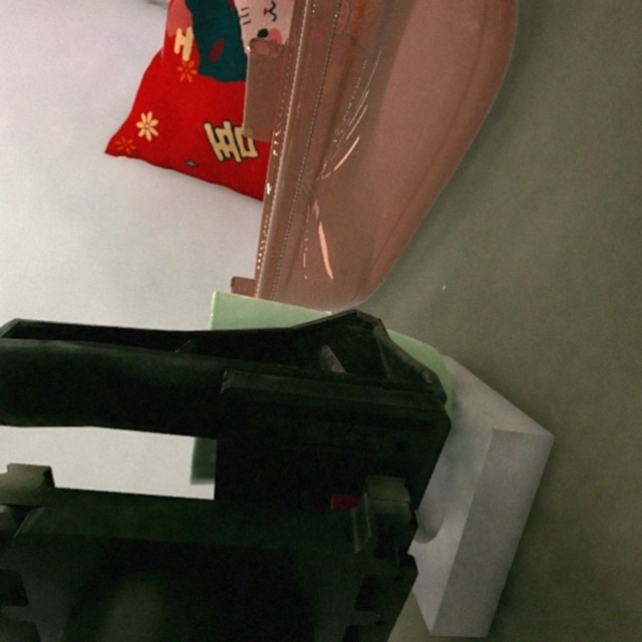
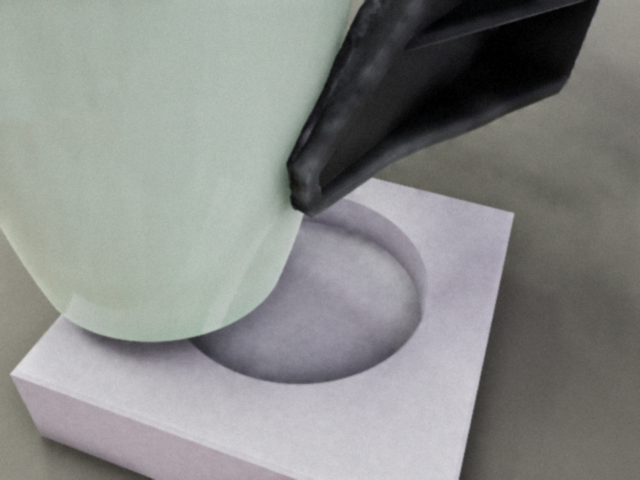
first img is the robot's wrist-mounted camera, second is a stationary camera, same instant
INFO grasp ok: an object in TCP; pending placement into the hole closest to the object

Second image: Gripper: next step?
Swing the object's tail end 3° to the left and 4° nearer to the camera, pivoting on its leading end. Shift the object 31 mm to the right and 6 mm nearer to the camera. Then slide it straight in.
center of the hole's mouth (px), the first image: (419, 470)
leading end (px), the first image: (421, 402)
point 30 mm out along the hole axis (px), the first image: (358, 463)
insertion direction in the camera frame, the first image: [0.97, 0.16, 0.17]
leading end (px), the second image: (166, 256)
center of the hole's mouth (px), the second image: (299, 273)
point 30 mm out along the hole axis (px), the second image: (301, 174)
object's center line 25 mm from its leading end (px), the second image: (157, 167)
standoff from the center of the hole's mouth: 3 mm
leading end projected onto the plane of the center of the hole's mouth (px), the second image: (168, 265)
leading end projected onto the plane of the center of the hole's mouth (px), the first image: (427, 403)

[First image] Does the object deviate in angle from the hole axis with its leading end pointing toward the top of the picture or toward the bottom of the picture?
up

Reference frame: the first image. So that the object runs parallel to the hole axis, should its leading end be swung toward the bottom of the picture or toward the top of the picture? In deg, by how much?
3° down
